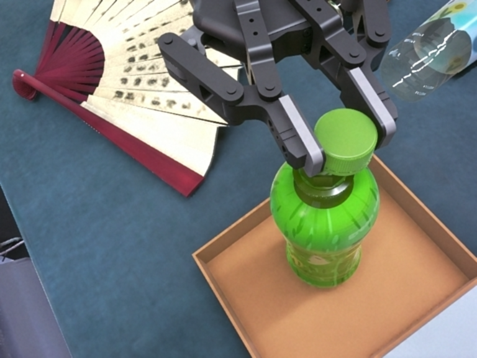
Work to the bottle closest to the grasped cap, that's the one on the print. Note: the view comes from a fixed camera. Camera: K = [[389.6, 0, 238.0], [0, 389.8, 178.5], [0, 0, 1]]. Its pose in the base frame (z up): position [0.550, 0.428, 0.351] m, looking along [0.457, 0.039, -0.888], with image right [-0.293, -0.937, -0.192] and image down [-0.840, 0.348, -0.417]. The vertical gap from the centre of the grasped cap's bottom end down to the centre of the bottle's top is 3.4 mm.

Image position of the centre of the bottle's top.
[323, 157]

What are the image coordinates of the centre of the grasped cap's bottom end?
[341, 149]

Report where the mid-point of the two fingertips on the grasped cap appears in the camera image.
[345, 143]

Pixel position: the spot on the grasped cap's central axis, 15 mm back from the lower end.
[345, 133]

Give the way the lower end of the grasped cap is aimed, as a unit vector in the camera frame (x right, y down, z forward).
[0.10, 0.46, 0.88]

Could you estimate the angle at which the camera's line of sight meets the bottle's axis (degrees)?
28°

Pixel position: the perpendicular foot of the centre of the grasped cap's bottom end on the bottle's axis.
[323, 154]

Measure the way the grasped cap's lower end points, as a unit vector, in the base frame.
[-0.01, 0.10, -0.99]

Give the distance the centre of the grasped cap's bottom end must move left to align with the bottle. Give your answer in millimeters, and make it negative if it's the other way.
8.9

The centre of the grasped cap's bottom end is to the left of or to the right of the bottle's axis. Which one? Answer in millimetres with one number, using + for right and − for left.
8.9

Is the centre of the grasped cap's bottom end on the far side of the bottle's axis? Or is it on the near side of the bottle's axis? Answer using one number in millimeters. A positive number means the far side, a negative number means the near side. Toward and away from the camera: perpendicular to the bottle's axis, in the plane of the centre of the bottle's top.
2.7

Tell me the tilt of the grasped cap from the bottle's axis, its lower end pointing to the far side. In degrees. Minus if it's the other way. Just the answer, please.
-3

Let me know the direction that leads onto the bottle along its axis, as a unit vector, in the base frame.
[0.00, 0.00, -1.00]

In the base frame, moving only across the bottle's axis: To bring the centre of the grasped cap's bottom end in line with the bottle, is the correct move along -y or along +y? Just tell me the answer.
+y
